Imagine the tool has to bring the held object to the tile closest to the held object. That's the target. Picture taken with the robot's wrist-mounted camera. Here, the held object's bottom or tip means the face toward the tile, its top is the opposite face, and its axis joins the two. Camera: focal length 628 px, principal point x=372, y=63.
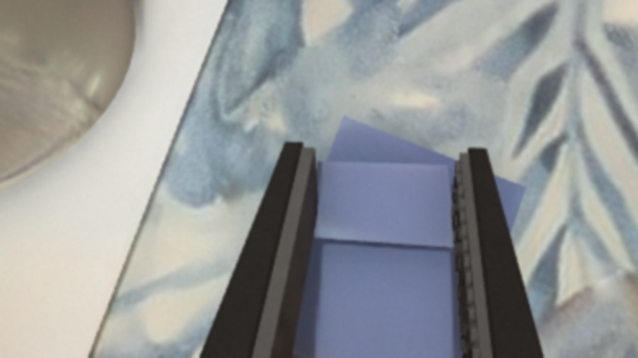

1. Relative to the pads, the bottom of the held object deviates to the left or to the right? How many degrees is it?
Hard to tell from this view: somewhere between 7° left and 27° right. I'd look again from closer, or from another side.
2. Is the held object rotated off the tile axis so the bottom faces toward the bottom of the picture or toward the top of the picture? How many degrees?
Can't tell exactly from this view: probably between 17° up and 16° down. A closer look or another angle would help.
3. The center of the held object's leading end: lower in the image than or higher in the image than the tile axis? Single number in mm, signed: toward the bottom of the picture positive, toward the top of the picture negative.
-12.3
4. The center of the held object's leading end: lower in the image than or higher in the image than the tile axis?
higher
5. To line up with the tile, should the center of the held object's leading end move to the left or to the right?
right
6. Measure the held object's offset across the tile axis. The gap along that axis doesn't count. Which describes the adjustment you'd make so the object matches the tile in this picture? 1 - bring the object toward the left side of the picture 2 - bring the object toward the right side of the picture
2
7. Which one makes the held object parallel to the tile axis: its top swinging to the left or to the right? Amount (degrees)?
Hard to tell from this view: probably between 11° left and 23° right. I'd look again from closer, or from another side.
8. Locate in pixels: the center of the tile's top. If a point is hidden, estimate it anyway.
x=396, y=256
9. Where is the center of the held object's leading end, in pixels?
x=385, y=204
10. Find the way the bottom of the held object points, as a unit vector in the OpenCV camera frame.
[0.04, 0.33, 0.94]
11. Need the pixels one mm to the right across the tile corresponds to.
3.7
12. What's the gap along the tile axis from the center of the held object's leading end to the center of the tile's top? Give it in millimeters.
Hard to tell from nearly end-on: roughly 6 to 24 mm. A side view would settle it.
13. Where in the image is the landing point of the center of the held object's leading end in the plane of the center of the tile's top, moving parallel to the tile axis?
x=386, y=209
